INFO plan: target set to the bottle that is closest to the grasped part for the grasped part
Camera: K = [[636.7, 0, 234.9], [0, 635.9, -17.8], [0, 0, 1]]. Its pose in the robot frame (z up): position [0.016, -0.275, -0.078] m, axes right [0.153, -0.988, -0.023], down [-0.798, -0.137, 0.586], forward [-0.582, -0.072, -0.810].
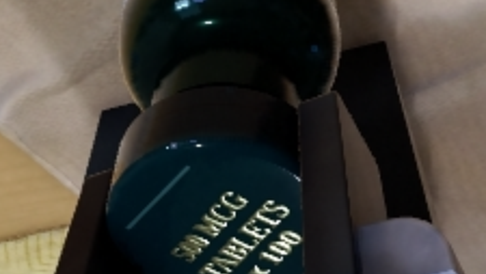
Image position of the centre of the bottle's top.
[225, 139]
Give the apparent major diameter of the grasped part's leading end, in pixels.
212
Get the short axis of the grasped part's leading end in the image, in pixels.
154
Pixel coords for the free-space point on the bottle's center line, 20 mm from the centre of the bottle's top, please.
[221, 232]
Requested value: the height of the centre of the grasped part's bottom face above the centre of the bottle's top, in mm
5.5
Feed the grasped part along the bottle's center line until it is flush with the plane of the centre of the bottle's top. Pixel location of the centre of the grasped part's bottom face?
[225, 144]
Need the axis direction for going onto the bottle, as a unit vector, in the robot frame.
[0.00, 0.00, -1.00]
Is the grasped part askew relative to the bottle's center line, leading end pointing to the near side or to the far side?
Far side
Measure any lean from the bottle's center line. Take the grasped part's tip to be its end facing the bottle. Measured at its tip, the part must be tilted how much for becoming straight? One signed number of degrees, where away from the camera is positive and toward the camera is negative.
-6.5°
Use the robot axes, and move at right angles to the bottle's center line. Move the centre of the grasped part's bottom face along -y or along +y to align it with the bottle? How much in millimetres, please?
0.2 mm +y
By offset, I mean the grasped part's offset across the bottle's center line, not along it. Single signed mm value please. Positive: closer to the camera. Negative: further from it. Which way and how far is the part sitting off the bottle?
-1.7
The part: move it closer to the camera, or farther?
Closer
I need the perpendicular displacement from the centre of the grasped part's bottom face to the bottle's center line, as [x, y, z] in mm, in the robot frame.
[1.7, 0.2, 0.0]
